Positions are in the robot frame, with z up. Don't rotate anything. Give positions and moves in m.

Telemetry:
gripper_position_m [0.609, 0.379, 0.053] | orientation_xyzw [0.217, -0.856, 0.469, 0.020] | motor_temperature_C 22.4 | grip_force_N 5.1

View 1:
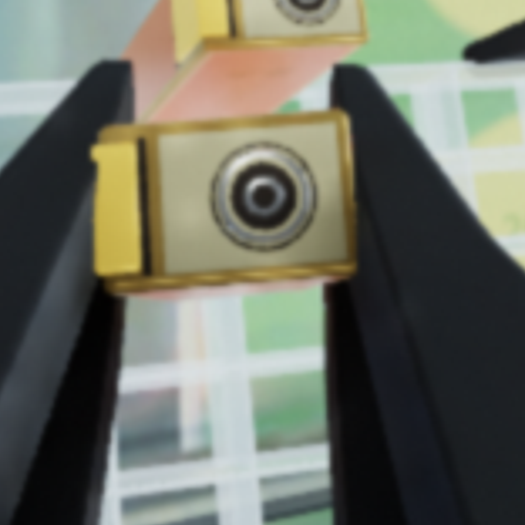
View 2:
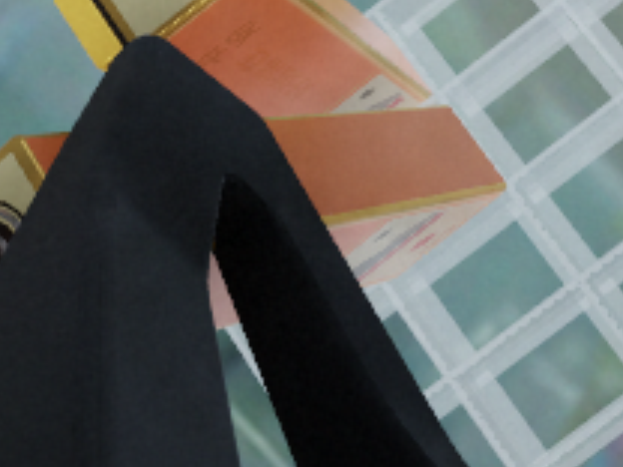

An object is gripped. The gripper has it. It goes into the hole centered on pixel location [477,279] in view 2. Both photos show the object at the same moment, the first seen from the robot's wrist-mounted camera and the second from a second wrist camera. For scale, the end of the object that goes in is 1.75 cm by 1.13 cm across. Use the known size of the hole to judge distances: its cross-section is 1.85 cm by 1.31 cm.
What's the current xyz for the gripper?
[0.609, 0.379, 0.053]
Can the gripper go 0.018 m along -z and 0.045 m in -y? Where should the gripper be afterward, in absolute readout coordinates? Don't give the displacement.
[0.609, 0.334, 0.035]
